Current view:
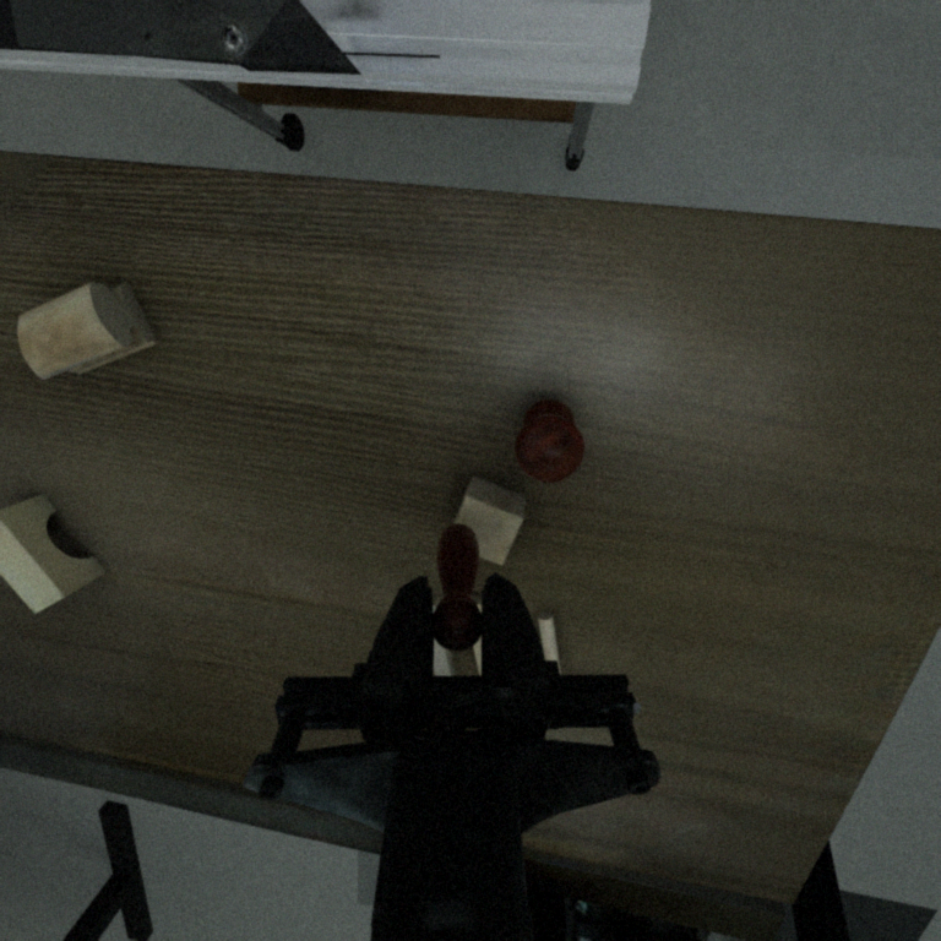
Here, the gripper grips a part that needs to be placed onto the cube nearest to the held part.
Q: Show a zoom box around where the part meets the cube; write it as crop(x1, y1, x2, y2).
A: crop(370, 430, 580, 640)
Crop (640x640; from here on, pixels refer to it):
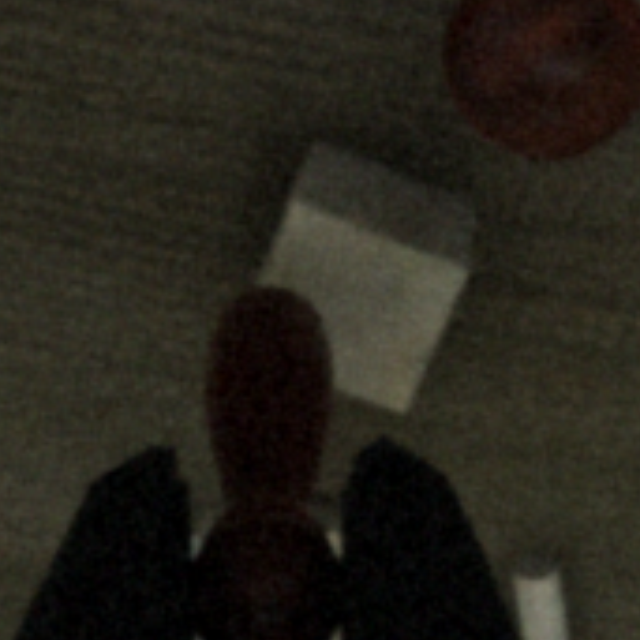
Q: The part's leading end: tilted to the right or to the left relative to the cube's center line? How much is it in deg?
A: 9° left
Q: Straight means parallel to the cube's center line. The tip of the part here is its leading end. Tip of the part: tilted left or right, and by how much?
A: Left by 9°
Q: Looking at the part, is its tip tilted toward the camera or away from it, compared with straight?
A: away
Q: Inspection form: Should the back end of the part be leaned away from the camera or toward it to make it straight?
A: The back end should be leaned 2° away from the camera.
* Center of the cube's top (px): [349, 311]
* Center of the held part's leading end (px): [269, 333]
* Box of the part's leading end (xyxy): [214, 283, 325, 383]
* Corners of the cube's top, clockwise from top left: [292, 200], [471, 270], [404, 418], [232, 350]
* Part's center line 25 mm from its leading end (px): [268, 417]
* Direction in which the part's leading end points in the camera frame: [-0.02, -0.33, 0.94]
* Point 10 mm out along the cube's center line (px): [341, 340]
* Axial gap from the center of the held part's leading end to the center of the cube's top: 9.4 mm
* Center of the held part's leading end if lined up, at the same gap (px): [342, 338]
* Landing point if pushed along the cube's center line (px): [279, 306]
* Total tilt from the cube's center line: 9°
